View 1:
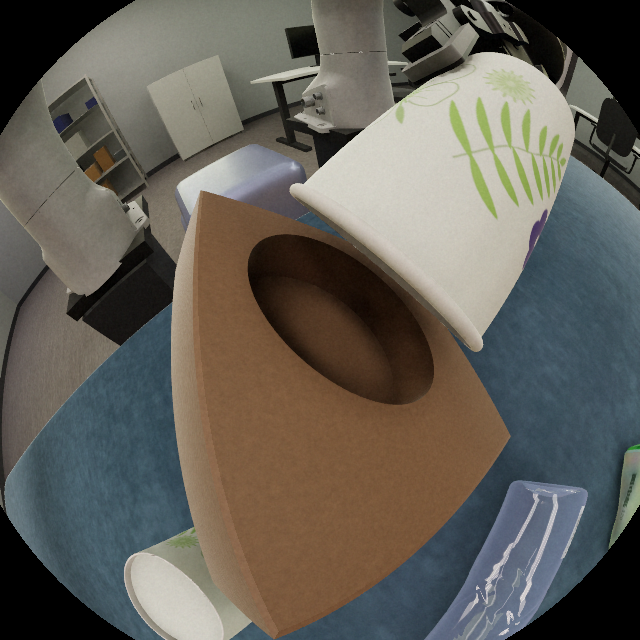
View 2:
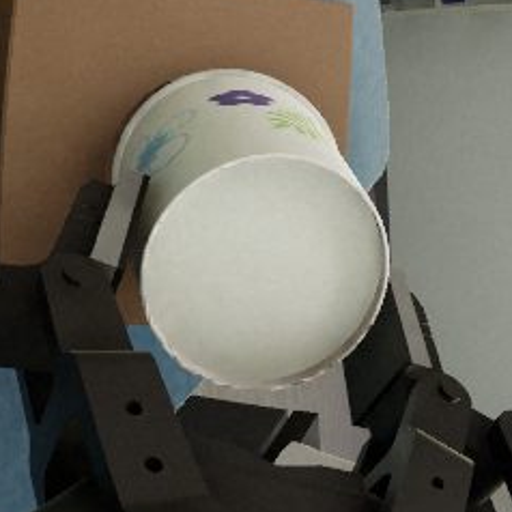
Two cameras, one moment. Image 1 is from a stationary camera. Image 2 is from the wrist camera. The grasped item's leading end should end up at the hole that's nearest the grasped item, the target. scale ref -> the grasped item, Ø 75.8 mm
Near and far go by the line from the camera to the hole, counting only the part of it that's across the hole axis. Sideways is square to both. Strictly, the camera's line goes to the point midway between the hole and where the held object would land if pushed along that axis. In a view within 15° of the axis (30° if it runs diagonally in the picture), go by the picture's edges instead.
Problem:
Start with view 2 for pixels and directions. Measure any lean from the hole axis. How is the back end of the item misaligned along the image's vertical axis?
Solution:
Tilted down

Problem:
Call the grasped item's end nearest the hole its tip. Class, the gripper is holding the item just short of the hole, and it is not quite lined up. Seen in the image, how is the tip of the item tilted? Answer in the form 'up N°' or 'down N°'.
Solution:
up 13°

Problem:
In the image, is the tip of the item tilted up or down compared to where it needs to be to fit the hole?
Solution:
up

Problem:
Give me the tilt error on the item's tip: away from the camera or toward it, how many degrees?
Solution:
Away from the camera, 12°

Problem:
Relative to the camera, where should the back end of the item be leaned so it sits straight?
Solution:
Away from the camera
